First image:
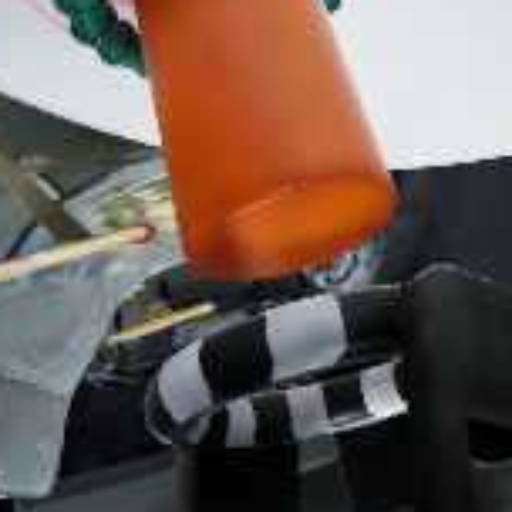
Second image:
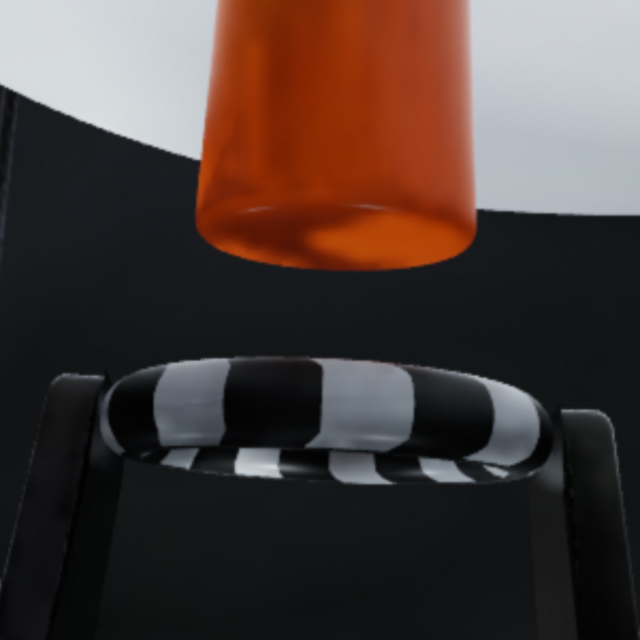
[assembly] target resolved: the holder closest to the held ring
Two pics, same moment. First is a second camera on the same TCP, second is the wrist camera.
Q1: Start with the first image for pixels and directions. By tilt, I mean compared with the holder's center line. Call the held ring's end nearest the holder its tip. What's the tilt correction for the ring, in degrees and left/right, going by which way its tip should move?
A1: 4° left
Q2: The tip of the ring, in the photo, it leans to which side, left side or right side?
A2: right
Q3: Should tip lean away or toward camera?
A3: toward
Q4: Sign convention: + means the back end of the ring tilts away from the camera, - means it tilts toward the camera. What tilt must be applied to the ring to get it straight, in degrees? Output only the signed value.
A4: +2
